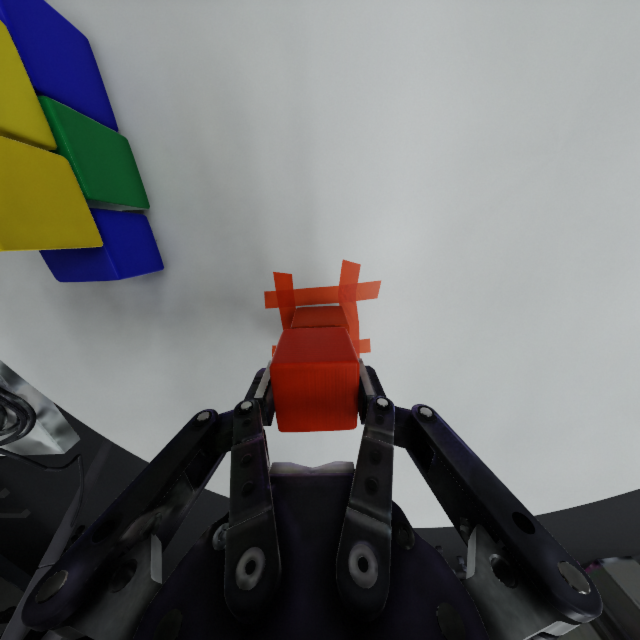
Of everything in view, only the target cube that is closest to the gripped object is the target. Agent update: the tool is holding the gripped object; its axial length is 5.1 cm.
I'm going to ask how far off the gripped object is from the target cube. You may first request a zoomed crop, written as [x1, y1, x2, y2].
[210, 280, 360, 430]
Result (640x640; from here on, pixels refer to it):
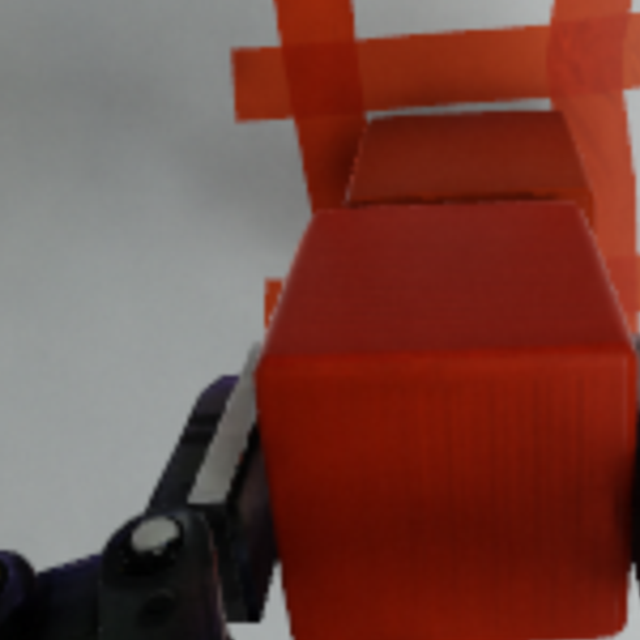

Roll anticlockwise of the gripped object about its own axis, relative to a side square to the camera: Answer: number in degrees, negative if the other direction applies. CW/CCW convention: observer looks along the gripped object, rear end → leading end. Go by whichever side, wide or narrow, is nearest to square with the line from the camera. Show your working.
Across its leading end, its midline runs from (321, 327) to (582, 318)
Square to the camera, that would run from (321, 320) to (581, 325)
So it's rolled about 3° anticlockwise
Answer: 3

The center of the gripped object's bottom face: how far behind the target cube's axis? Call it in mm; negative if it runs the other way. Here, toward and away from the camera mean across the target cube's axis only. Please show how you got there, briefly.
Leading end at (451, 323), target cube at (473, 306)
Gap along the axis ≈ 9.9 mm
Pushed straight on, it lands at (452, 295)
Its miss has a component of 10.8 px toward the viewer
Scale that way ≈ 4.25 px/mm
Offset = 10.8 / 4.25 = 2.5 mm
Answer: -2.5
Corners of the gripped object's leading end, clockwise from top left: (309, 205), (584, 196), (580, 428), (333, 436)
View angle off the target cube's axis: 32°
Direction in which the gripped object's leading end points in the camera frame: [-0.01, -0.35, 0.94]
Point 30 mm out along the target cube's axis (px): (476, 401)
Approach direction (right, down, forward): [-0.01, -0.39, 0.92]
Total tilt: 3°
